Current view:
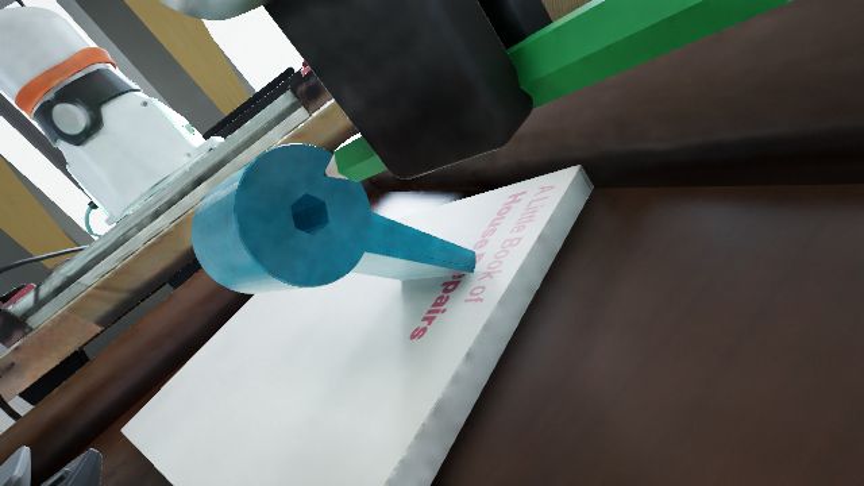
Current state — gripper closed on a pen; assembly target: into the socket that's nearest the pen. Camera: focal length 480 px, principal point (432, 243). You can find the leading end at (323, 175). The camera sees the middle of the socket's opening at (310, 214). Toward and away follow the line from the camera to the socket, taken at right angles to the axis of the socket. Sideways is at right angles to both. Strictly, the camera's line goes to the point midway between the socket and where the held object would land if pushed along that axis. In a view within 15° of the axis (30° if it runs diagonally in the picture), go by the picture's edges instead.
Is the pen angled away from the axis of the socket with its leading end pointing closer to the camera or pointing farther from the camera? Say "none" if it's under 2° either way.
none

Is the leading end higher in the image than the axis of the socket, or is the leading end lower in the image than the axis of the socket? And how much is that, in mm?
6 mm higher

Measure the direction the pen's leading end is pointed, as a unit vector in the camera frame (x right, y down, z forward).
[-0.63, 0.12, 0.77]

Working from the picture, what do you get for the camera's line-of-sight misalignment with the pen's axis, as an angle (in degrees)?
30

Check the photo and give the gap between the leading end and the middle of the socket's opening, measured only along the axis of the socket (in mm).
7

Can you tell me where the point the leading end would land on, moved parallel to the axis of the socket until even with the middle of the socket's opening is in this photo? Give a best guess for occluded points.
(308, 182)

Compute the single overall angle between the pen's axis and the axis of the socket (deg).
0
